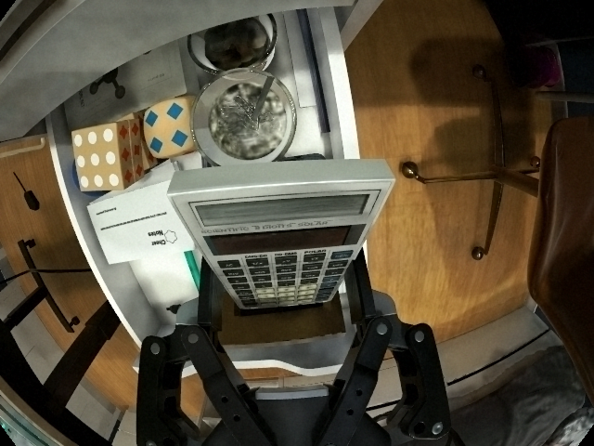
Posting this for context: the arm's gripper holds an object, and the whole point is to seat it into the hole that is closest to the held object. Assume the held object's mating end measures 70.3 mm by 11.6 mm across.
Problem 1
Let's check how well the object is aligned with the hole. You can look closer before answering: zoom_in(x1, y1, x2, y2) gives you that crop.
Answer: zoom_in(50, 90, 360, 400)
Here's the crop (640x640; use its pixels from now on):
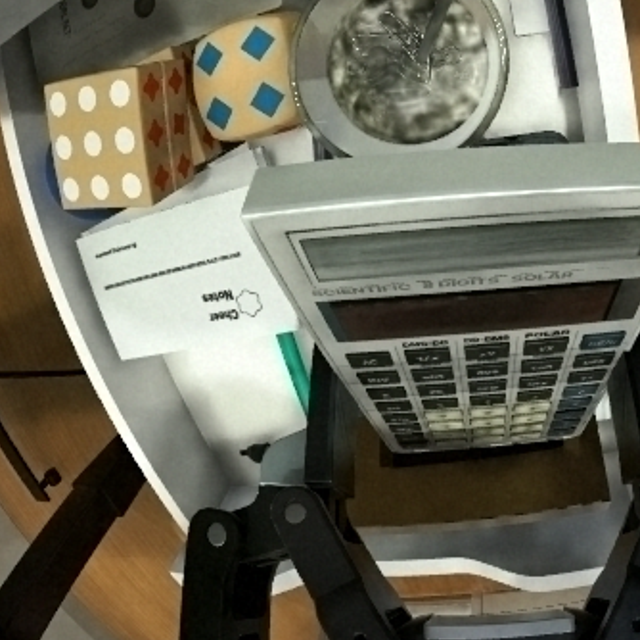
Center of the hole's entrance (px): (468, 441)
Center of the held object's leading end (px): (485, 433)
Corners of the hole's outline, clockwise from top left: (379, 432), (559, 409), (565, 446), (380, 469)
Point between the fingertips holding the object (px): (481, 322)
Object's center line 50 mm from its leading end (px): (483, 386)
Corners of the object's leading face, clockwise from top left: (395, 426), (572, 411), (576, 437), (396, 453)
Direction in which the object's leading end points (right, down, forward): [-0.03, 0.55, 0.83]
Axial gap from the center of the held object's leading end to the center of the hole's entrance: 0.010 m
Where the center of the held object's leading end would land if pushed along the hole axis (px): (489, 440)
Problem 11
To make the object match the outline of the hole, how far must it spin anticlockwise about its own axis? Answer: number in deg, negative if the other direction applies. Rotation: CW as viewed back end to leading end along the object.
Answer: 0
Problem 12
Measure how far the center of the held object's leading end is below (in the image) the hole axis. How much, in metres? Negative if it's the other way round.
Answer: 0.000
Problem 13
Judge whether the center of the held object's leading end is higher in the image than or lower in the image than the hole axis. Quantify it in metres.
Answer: 0.000 m
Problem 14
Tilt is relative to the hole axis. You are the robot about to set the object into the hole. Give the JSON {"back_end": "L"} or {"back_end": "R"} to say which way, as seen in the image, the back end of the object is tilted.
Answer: {"back_end": "R"}
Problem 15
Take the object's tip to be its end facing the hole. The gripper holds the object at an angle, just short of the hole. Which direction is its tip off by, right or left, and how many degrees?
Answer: Left, 9 degrees
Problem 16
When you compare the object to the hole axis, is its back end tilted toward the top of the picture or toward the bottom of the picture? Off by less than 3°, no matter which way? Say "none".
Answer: none
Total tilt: 9°
